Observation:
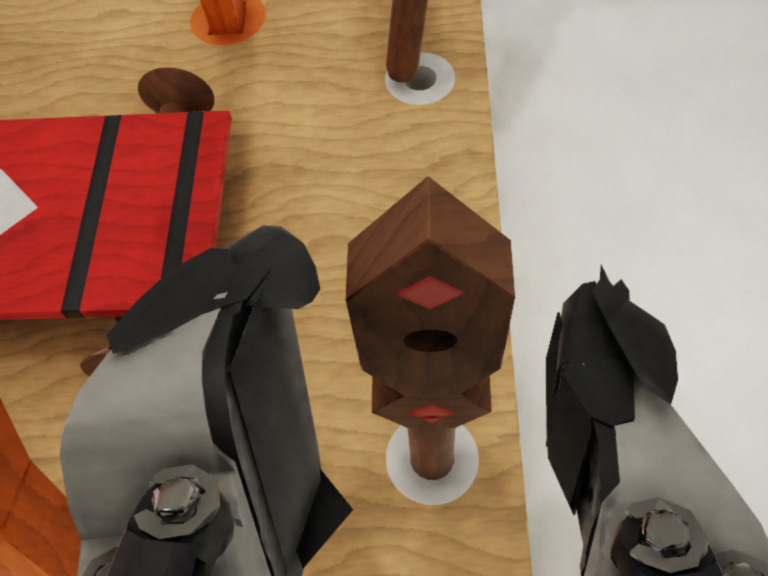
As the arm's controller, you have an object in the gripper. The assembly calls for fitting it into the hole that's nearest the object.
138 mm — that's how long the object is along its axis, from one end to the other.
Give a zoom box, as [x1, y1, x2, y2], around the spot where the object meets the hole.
[340, 0, 470, 130]
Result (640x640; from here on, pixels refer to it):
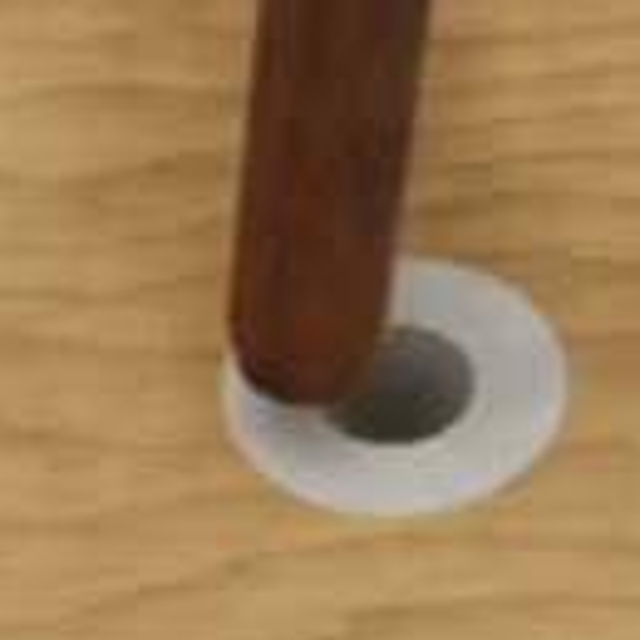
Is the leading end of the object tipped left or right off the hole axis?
left
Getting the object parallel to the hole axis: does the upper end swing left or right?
left
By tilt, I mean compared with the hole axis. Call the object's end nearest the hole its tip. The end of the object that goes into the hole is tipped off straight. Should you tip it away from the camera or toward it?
away
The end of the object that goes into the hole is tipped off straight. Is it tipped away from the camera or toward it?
toward
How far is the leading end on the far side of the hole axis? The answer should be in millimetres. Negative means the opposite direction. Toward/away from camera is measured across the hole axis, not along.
-1.5
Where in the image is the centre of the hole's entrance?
(394, 384)
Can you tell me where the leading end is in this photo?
(300, 368)
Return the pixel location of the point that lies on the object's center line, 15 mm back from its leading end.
(323, 182)
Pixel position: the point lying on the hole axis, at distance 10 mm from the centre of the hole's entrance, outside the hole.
(391, 276)
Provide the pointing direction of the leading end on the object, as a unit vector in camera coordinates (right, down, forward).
[-0.08, 0.58, 0.81]
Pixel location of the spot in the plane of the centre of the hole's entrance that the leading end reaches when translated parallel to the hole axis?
(302, 404)
